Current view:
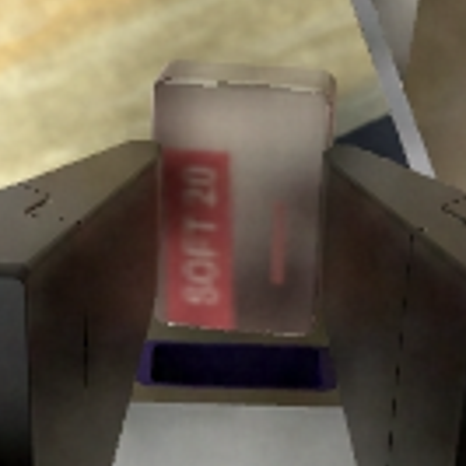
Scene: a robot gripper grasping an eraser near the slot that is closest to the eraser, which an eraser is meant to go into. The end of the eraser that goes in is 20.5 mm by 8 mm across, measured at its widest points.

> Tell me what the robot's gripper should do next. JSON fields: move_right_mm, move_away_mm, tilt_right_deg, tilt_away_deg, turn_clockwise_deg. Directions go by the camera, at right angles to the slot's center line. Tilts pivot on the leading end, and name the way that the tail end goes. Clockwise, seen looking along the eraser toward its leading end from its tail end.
{"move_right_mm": 0.2, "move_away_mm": 0.1, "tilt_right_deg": 0, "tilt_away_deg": -5, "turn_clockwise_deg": -8}
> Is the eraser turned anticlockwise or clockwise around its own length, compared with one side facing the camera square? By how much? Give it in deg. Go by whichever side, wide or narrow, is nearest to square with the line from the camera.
clockwise, 7°
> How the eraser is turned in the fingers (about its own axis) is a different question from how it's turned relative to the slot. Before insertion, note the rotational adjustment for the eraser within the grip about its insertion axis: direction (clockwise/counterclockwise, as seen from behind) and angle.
Counterclockwise, 8°
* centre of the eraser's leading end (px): (236, 319)
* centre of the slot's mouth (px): (236, 365)
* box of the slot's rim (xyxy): [150, 343, 323, 388]
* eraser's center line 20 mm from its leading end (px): (242, 168)
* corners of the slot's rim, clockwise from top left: (152, 343), (320, 348), (323, 388), (150, 383)
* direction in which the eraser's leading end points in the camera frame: [-0.02, 0.90, 0.44]
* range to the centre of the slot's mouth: 20.6 cm
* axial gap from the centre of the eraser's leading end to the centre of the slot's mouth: 6.9 mm
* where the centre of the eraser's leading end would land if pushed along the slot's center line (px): (234, 365)
